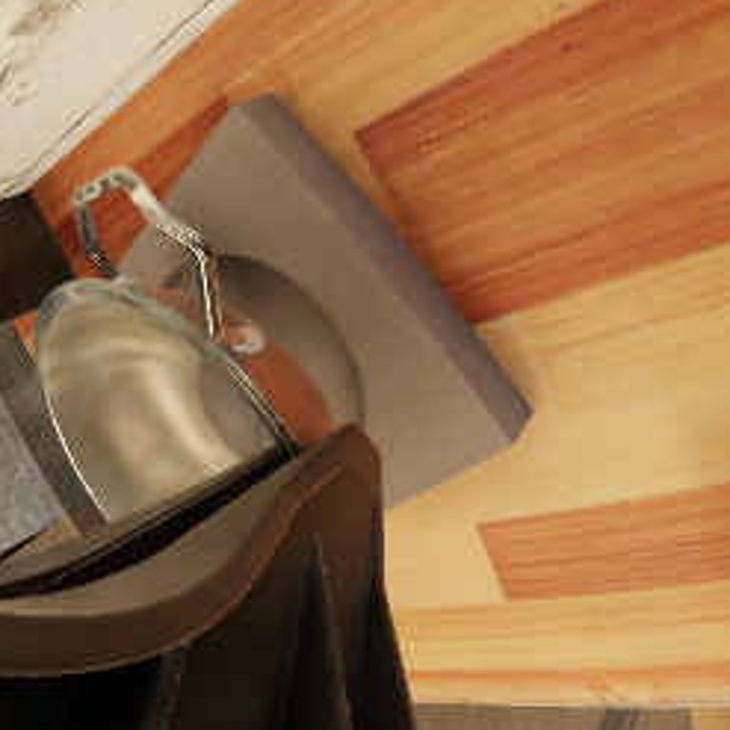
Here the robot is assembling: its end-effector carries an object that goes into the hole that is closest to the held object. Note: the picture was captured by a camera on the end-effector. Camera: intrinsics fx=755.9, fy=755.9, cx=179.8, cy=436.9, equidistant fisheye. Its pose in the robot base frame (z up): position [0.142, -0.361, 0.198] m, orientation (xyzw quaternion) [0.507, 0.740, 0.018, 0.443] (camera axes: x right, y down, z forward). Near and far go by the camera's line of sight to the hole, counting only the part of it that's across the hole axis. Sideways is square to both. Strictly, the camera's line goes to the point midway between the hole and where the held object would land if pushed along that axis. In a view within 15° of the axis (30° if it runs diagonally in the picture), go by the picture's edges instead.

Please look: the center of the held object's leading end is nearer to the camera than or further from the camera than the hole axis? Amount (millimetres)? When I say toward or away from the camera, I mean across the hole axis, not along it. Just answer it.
28.7 mm nearer

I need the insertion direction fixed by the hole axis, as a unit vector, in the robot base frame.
[0.00, 0.00, -1.00]

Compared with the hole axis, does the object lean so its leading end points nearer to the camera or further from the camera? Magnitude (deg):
10° nearer

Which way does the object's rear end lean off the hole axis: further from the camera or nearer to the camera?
Further

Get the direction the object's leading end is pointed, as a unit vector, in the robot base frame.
[-0.14, 0.09, -0.99]

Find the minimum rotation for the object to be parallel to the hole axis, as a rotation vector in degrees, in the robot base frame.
[-5, -8, 0]

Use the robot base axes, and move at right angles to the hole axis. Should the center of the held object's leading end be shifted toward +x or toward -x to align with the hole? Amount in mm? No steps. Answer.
20.2 mm +x
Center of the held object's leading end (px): [255, 414]
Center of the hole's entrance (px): [247, 381]
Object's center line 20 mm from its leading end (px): [196, 460]
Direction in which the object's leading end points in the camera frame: [0.71, -0.53, 0.47]
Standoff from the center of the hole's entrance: 32.5 mm
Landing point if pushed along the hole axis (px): [323, 360]
